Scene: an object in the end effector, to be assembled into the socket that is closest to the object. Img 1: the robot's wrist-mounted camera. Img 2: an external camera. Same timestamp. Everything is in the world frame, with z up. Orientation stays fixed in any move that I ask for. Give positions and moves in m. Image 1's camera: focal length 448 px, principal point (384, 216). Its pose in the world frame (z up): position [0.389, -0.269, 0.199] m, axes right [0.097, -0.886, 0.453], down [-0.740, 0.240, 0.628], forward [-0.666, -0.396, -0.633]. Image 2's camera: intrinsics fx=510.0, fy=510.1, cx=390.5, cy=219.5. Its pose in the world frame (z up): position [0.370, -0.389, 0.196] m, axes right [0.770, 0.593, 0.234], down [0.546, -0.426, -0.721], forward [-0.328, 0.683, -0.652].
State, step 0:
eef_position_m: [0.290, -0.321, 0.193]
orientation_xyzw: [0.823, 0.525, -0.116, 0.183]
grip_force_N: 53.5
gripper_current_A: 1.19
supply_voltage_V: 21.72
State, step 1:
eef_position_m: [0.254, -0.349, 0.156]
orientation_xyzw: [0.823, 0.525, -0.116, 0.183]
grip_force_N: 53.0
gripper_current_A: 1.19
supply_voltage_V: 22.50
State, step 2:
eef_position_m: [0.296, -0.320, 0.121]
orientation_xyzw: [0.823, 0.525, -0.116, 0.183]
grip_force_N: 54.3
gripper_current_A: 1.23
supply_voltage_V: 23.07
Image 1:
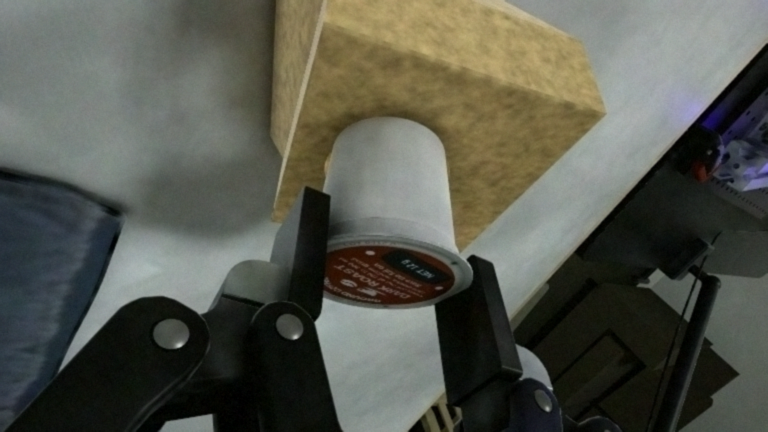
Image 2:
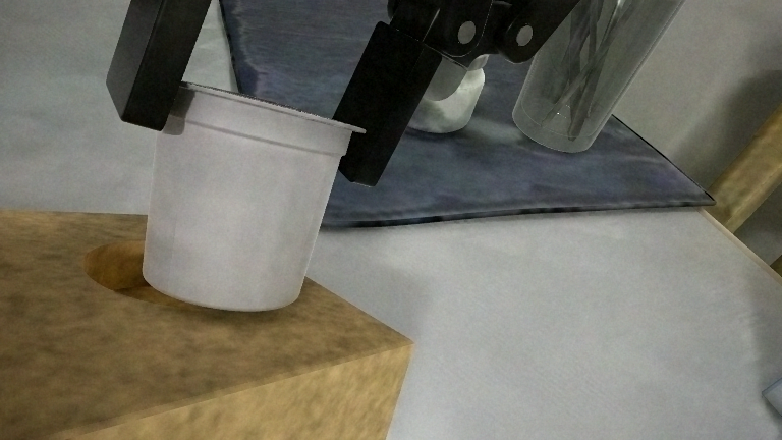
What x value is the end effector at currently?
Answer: 0.296 m
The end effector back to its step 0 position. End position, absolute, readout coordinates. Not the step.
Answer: [0.290, -0.321, 0.193]
